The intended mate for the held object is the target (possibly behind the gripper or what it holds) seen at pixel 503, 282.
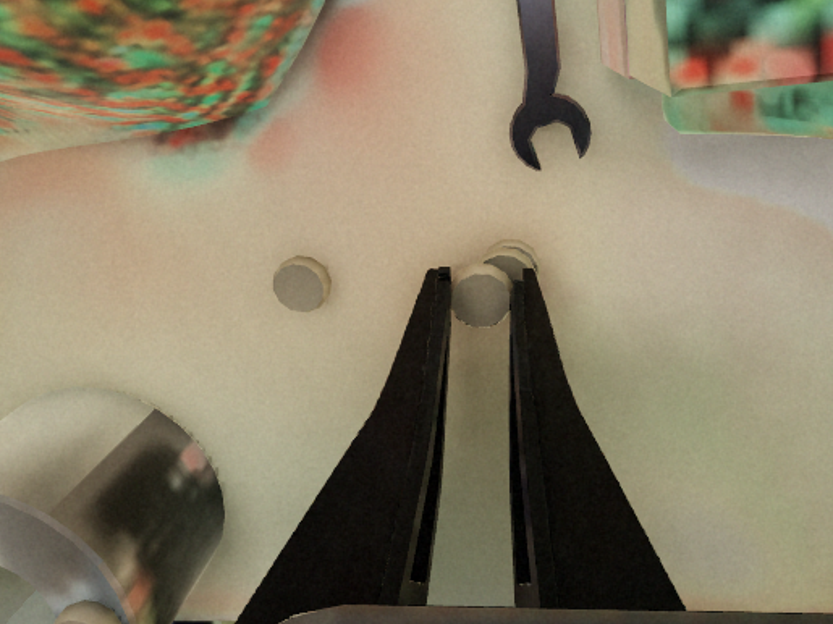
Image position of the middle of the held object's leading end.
(481, 291)
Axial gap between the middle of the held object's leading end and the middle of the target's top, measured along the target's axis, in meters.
0.0030 m
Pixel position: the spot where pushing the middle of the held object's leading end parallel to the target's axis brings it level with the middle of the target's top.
(482, 286)
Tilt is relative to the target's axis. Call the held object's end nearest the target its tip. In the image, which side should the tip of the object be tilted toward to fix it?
Right
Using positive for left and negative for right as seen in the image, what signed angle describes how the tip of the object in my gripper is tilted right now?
5°
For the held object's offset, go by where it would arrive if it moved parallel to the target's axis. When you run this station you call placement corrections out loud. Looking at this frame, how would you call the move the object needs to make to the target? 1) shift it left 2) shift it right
2
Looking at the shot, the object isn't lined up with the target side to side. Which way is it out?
Left
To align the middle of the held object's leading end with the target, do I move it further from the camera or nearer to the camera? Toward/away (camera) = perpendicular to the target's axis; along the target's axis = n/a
nearer
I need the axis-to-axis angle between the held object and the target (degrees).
5
